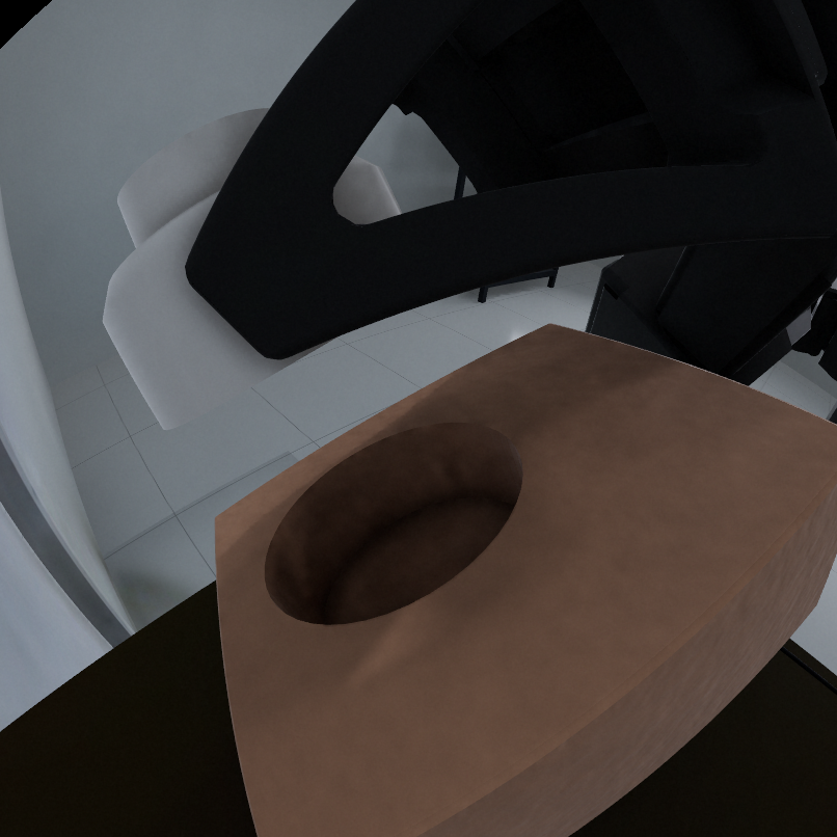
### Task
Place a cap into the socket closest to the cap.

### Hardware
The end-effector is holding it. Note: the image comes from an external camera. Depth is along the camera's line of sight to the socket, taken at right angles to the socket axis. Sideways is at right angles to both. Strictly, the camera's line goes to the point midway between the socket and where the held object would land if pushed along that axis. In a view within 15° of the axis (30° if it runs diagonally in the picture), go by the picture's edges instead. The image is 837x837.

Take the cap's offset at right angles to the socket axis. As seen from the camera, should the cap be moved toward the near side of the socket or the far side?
near
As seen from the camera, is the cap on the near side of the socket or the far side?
far
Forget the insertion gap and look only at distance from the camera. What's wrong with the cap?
Too far from the camera.
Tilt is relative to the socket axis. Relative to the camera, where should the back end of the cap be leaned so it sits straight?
Toward the camera
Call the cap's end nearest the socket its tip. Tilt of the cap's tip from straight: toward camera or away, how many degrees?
Toward, 3°
